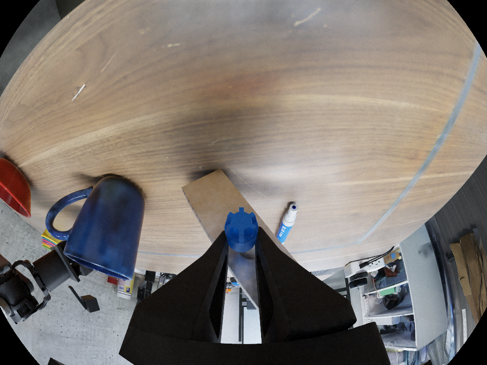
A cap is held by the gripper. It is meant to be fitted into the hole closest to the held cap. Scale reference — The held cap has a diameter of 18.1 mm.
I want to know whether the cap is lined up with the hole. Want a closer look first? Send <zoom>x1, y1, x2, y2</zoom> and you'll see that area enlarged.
<zoom>170, 200, 270, 300</zoom>
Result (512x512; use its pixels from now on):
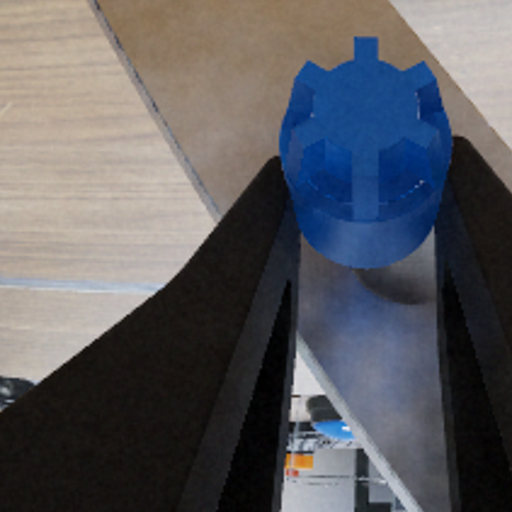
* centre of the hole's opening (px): [412, 239]
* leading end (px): [365, 199]
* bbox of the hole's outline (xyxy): [343, 176, 480, 304]
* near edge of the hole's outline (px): [411, 304]
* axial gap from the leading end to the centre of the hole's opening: 19.8 mm
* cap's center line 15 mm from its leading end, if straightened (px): [363, 149]
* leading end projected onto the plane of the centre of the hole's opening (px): [368, 250]
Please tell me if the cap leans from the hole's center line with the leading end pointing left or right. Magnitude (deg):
0.9 degrees left
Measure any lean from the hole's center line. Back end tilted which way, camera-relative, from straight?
Toward the camera.
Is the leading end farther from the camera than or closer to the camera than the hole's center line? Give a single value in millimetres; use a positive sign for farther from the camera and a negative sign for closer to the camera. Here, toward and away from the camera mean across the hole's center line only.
-1.9
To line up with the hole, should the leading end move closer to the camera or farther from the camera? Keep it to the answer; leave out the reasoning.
farther
